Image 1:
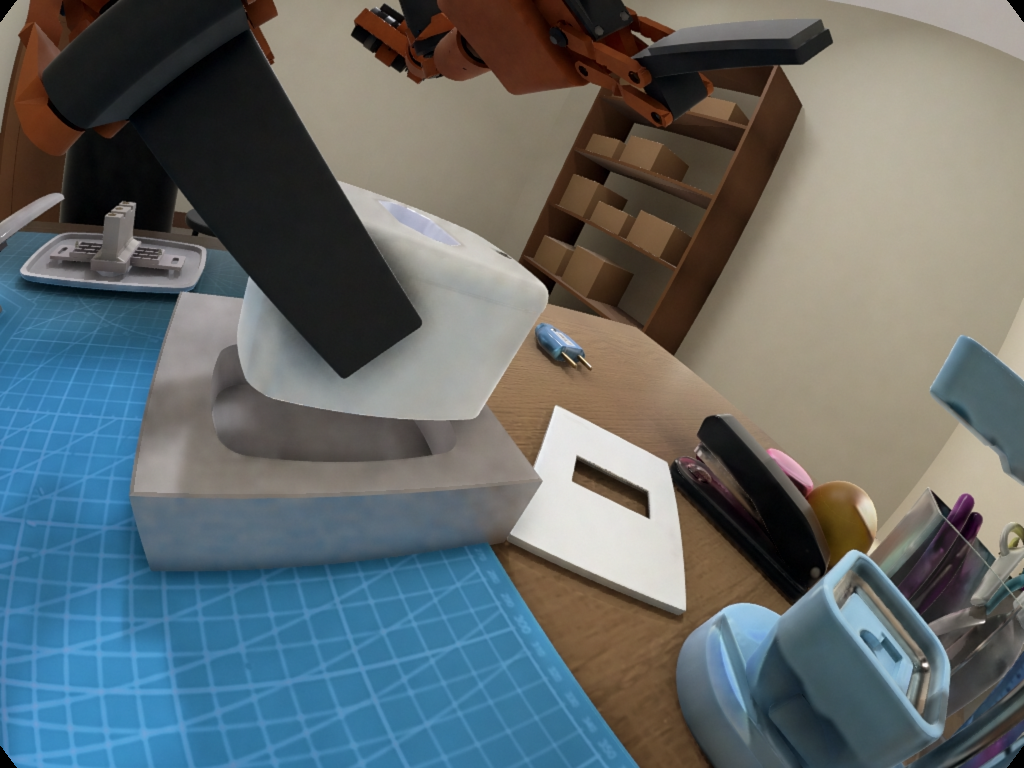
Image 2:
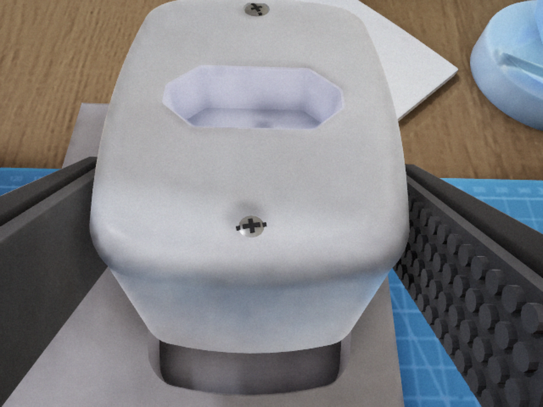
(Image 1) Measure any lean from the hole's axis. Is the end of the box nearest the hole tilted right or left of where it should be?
left
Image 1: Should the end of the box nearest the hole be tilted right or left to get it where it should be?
right
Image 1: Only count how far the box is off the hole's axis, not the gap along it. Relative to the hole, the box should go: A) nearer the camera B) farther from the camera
A
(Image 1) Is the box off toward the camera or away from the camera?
away from the camera
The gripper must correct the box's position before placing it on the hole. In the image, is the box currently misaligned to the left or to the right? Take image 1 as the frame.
To the right
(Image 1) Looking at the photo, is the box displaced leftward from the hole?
No
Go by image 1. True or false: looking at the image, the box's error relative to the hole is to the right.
True
